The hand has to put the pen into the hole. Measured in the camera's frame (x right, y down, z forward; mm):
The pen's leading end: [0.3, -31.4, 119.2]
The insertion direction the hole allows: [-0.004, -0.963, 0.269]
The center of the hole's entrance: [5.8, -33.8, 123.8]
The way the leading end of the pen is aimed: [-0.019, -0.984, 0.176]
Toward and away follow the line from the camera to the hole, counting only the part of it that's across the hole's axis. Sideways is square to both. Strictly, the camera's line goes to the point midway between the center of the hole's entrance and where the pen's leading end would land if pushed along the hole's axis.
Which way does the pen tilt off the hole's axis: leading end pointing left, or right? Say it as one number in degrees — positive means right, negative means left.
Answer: -1

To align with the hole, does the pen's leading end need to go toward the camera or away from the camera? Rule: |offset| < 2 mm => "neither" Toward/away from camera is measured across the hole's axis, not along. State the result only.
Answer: Away

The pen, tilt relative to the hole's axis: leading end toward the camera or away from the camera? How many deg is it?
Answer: Toward, 6 degrees

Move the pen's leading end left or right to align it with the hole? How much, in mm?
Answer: Right, 5.4 mm
